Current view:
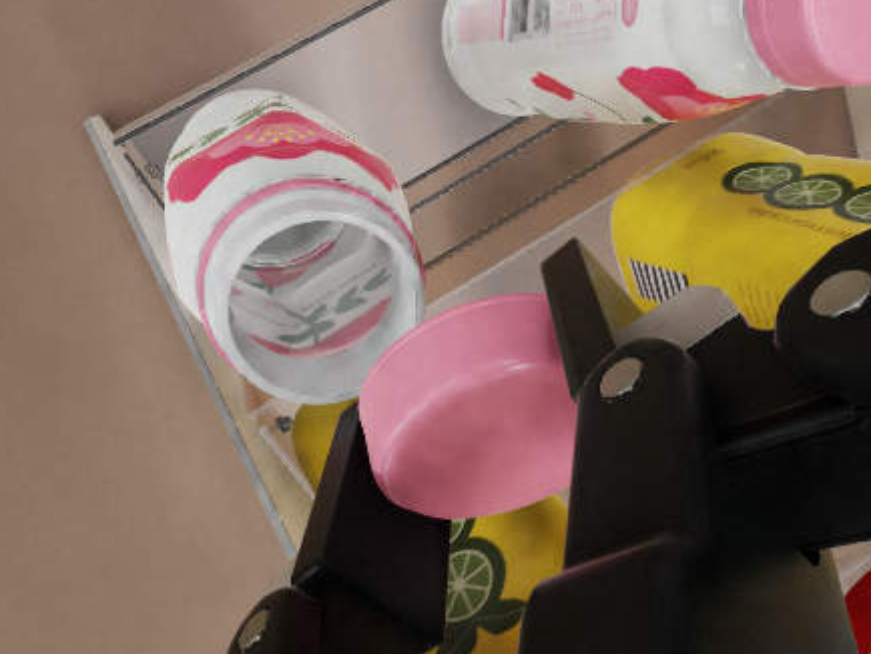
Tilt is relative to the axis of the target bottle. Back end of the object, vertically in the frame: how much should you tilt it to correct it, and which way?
27.1°, up

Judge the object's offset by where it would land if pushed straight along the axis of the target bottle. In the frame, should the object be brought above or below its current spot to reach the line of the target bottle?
Above

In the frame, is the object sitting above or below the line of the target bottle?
Below

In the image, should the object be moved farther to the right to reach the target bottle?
No

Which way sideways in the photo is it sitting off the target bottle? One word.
right

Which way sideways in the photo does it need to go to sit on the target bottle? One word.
left
